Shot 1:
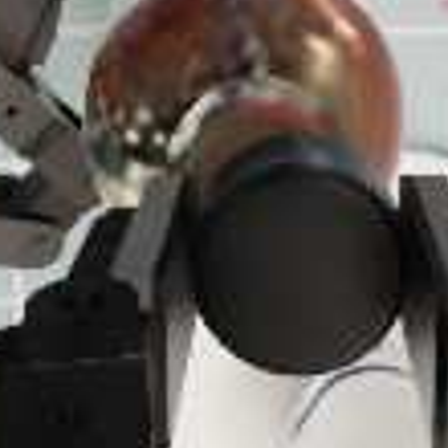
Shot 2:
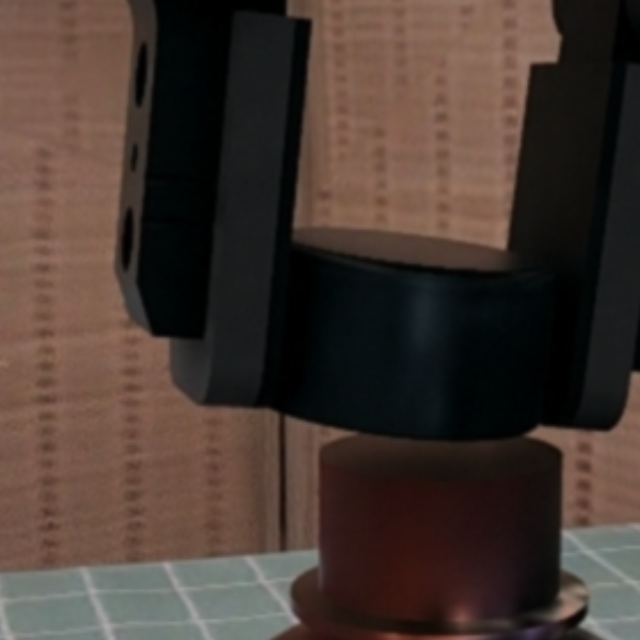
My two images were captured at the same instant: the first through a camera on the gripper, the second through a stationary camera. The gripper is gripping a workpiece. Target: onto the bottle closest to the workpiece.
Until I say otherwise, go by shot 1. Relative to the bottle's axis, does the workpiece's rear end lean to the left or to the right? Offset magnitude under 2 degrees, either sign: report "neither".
left
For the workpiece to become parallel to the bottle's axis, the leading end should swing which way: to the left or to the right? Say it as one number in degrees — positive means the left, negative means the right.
+5
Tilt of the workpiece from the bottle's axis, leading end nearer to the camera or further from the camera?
further
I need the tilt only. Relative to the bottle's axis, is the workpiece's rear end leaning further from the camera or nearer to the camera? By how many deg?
nearer, 4 degrees
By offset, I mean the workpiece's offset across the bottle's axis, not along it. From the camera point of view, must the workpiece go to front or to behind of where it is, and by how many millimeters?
To front, 4 mm
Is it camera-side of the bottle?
No.
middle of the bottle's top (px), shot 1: (266, 200)
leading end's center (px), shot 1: (297, 232)
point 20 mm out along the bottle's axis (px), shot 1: (280, 254)
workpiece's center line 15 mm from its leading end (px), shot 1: (299, 271)
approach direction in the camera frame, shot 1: [-0.10, -0.14, 0.99]
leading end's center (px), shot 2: (392, 405)
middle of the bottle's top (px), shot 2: (441, 452)
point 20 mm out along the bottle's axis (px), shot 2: (443, 257)
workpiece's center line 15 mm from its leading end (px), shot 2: (409, 262)
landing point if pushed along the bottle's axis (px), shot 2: (391, 447)
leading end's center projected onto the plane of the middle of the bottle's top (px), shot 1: (293, 221)
